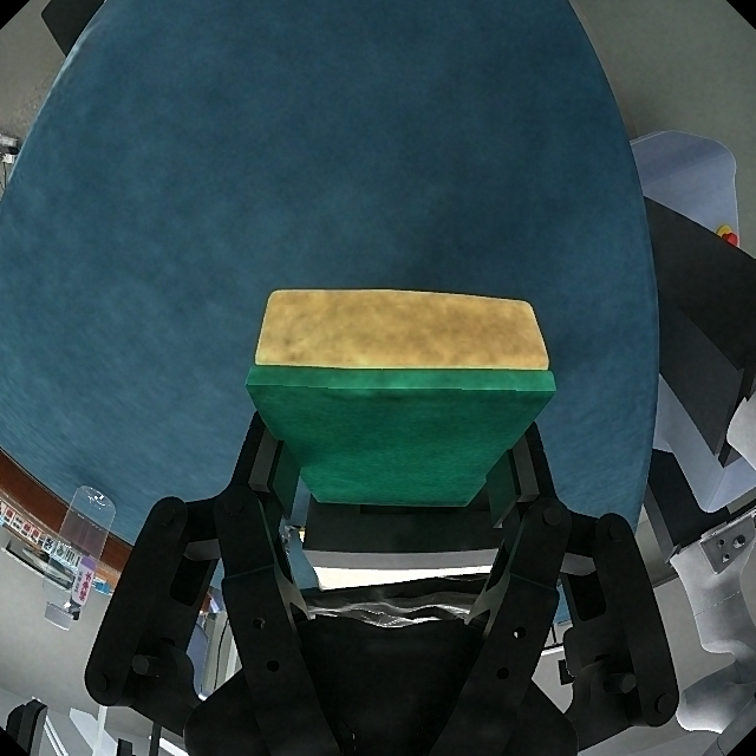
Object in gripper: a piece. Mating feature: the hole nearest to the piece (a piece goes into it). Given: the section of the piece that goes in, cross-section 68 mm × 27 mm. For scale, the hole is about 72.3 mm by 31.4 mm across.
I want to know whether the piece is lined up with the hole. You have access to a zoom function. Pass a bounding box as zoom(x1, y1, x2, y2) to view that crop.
zoom(210, 200, 620, 610)
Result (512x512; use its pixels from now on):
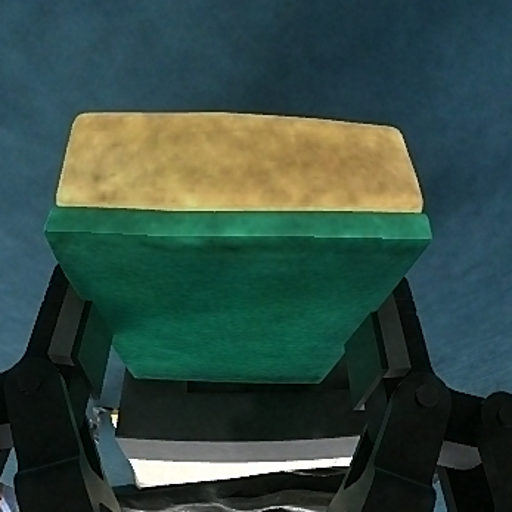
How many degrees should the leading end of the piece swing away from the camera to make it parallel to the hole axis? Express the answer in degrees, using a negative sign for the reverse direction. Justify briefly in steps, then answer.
If it were straight, the piece would be seen about 33° from end-on
It's seen about 17° from end-on
Its tail end leans 33 - 17 = 16° towards the camera, so its leading end points away from the camera
So: -16
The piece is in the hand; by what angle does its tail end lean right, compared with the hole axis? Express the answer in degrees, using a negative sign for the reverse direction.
3
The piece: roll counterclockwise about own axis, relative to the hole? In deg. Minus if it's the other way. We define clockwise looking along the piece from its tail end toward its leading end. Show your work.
Across its leading end, its midline runs from x=136, y=345 to x=318, y=350
Matched to the hole, that would run from x=136, y=347 to x=318, y=348
So it's rolled about 1° clockwise
So: -1
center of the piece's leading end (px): x=227, y=349
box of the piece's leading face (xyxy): [132, 312, 319, 384]
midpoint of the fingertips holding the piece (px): x=232, y=266
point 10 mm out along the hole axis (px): x=281, y=341
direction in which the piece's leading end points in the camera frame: [0.02, 0.55, 0.83]
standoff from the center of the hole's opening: 4.9 mm
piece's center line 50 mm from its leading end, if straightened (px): x=226, y=252
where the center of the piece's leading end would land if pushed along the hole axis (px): x=227, y=356
